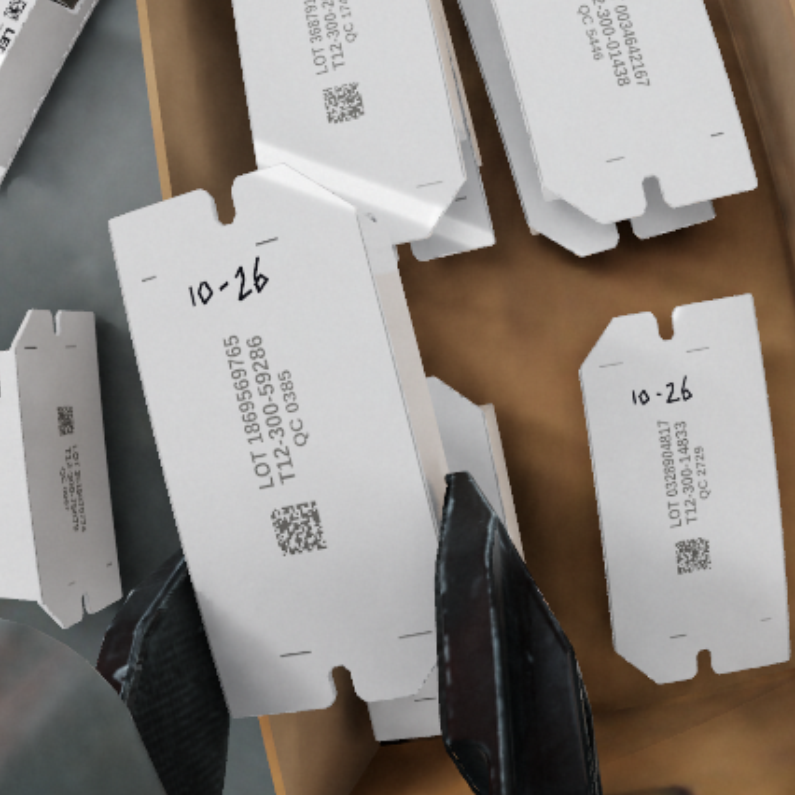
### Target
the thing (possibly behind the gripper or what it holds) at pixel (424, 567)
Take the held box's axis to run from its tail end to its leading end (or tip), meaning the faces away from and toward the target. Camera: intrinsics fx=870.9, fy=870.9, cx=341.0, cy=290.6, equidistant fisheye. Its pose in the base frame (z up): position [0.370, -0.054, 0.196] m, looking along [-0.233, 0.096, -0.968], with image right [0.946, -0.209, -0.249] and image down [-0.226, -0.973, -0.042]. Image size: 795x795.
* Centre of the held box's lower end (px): (324,430)
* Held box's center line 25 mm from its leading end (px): (281,448)
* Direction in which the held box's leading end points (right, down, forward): [0.24, 0.05, 0.97]
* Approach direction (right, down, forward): [0.25, 0.04, 0.97]
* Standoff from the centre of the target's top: 39.0 mm
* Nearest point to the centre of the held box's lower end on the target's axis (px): (389,624)
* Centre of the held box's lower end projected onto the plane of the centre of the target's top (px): (372,410)
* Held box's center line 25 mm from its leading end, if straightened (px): (279,449)

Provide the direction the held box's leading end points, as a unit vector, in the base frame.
[-0.01, 0.00, -1.00]

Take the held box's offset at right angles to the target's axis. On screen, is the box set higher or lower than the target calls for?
higher

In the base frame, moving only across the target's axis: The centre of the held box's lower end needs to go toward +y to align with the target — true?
No

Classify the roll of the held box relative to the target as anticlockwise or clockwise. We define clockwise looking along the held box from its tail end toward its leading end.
Anticlockwise

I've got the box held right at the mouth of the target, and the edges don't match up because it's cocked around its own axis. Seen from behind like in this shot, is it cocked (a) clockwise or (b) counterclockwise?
b

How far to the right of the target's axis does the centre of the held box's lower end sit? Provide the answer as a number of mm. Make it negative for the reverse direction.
-12.0

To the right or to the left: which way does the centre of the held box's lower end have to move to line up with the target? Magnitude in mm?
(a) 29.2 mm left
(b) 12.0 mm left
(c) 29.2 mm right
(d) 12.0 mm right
d
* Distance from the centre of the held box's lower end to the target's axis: 37.1 mm
